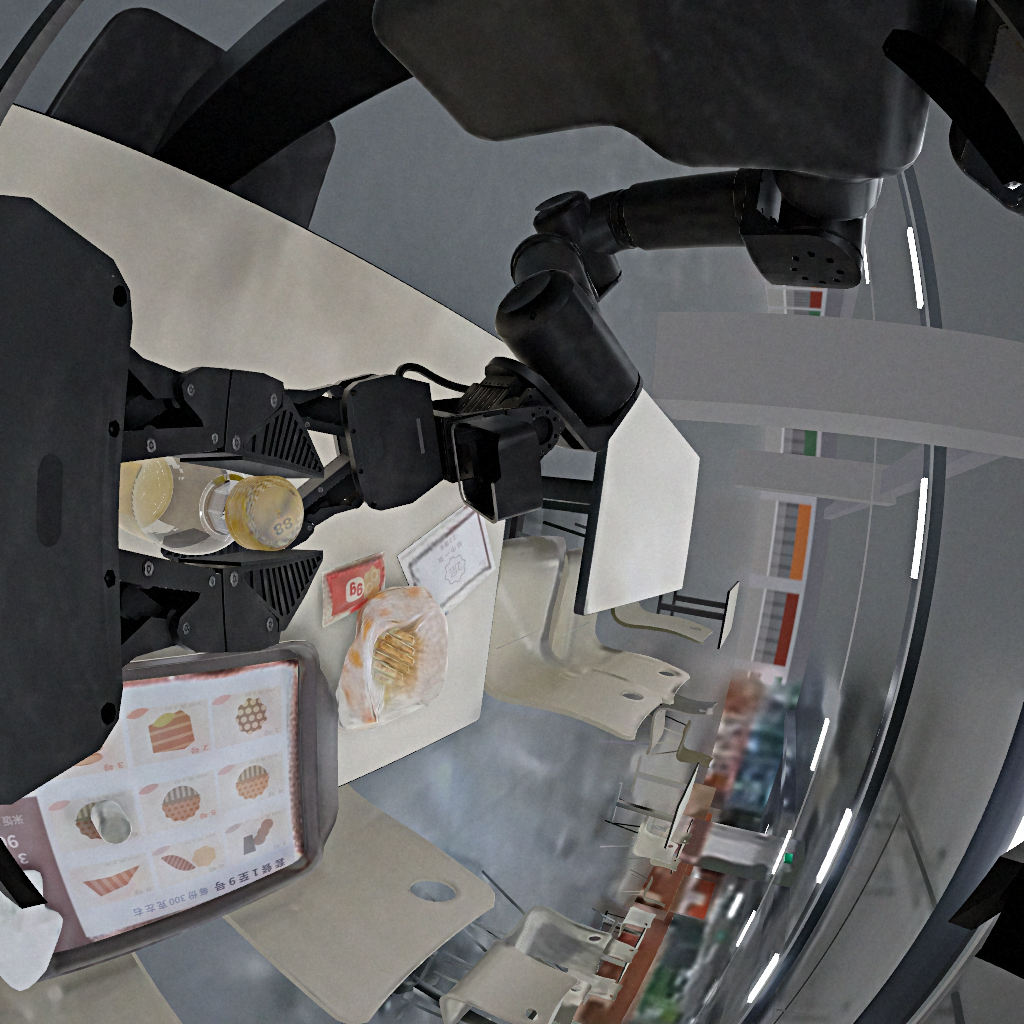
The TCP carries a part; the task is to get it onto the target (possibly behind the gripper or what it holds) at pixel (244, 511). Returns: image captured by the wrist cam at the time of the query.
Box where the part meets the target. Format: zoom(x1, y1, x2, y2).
zoom(170, 420, 310, 560)
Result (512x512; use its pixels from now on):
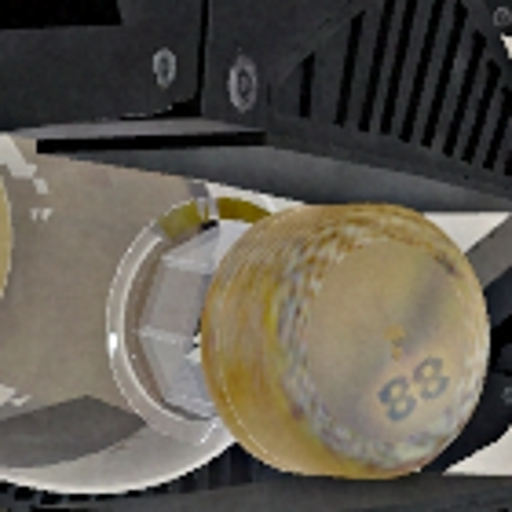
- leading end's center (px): [309, 339]
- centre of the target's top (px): [270, 334]
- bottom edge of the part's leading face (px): [293, 472]
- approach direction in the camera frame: [-0.86, -0.10, 0.50]
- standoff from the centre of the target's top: 13.6 mm
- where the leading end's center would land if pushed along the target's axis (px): [254, 328]
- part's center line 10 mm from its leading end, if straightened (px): [354, 348]
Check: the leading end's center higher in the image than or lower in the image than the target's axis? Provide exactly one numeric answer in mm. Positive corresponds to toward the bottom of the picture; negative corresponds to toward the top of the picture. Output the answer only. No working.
-0.4
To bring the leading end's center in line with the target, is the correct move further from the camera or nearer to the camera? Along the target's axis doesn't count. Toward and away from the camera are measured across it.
further
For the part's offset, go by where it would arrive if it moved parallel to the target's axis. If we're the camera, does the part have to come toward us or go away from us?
away from us
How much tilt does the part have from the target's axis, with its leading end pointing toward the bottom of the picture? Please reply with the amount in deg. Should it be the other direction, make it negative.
+5
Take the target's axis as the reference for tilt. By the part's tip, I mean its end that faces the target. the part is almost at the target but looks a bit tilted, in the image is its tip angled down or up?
its tip is angled down.
